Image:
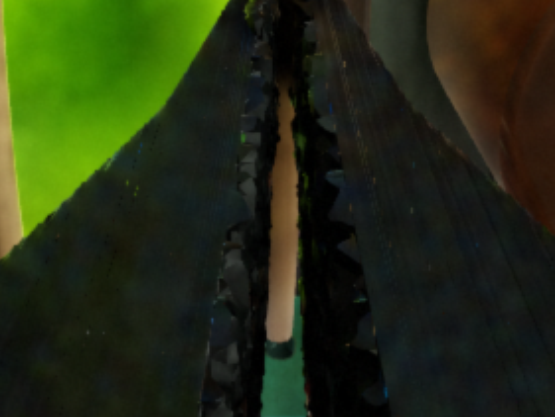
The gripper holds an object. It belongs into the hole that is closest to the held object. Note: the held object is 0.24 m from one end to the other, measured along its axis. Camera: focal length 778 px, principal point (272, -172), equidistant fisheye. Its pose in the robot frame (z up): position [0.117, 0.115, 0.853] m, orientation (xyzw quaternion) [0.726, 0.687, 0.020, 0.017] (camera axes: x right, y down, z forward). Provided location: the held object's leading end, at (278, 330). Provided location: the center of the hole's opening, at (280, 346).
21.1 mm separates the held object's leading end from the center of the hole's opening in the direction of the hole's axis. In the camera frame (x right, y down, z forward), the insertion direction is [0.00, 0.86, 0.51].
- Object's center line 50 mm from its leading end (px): (281, 231)
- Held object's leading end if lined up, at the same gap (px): (280, 315)
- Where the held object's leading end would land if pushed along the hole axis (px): (278, 359)
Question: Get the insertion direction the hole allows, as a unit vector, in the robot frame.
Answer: [0.88, -0.05, -0.47]
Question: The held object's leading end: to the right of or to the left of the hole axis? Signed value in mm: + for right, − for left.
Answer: -0.5
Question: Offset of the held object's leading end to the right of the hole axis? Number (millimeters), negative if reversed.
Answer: -0.5
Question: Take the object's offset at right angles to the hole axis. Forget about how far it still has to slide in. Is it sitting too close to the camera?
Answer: Yes
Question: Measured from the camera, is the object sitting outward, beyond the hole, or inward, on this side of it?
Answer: Inward
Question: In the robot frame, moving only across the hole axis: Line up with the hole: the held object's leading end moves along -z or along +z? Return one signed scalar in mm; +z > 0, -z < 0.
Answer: -3.4
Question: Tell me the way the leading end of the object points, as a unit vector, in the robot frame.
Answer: [0.88, -0.05, -0.47]
